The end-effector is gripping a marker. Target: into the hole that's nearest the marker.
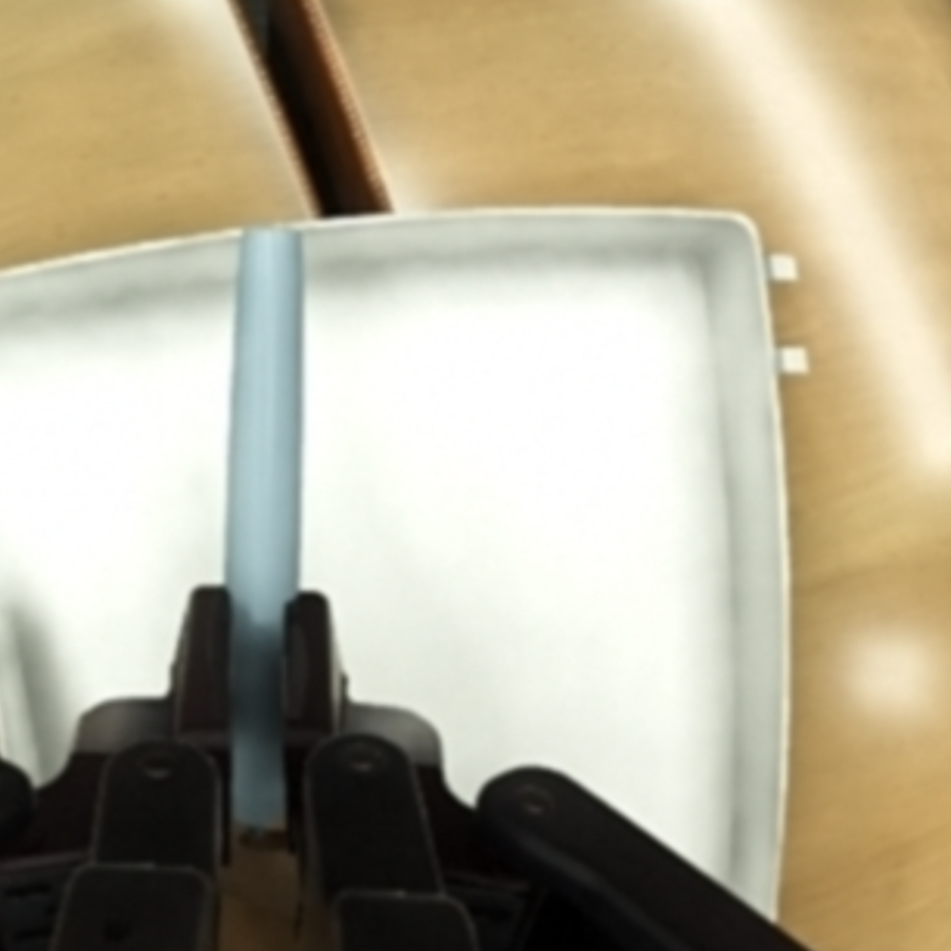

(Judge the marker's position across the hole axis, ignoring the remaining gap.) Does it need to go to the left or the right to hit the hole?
right
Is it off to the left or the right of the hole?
left
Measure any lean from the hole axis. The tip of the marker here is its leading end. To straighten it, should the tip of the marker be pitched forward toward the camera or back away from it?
The tip should be pitched forward toward the camera.
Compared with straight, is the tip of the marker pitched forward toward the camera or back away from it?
The tip is pitched back away from the camera.
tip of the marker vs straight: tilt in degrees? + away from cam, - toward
+21°
